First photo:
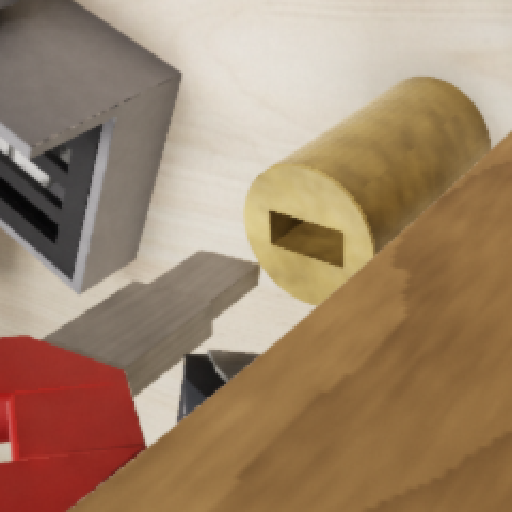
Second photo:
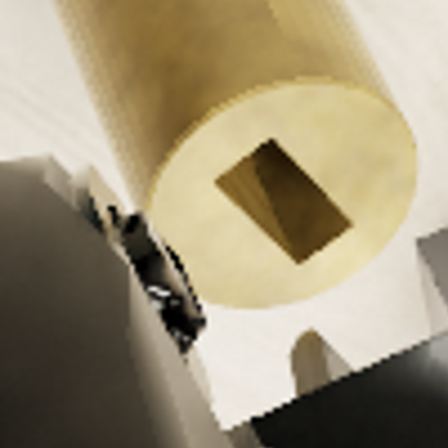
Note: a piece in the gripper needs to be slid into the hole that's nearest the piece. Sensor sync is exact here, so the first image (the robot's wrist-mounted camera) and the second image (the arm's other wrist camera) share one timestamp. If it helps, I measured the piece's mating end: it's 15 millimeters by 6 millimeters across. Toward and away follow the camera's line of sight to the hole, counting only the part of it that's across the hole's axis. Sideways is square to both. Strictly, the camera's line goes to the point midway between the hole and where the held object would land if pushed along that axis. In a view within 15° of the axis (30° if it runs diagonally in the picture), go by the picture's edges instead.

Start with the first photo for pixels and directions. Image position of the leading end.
(236, 261)
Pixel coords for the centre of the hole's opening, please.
(306, 238)
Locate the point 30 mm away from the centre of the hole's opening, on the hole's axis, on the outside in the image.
(202, 317)
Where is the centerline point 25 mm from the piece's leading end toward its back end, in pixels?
(153, 321)
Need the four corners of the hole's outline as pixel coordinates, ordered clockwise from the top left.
(268, 209), (344, 232), (344, 268), (270, 244)
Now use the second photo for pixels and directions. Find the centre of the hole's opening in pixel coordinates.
(285, 204)
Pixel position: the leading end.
(331, 356)
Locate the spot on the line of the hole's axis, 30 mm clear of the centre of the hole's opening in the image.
(385, 425)
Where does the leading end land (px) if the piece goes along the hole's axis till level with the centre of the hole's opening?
(278, 236)
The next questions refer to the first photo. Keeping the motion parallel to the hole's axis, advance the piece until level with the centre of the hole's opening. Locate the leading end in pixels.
(292, 220)
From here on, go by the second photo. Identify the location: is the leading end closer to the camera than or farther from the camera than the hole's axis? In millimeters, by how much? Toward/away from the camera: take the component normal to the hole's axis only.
3.6 mm farther
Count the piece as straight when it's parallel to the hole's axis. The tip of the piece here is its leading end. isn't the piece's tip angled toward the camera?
no
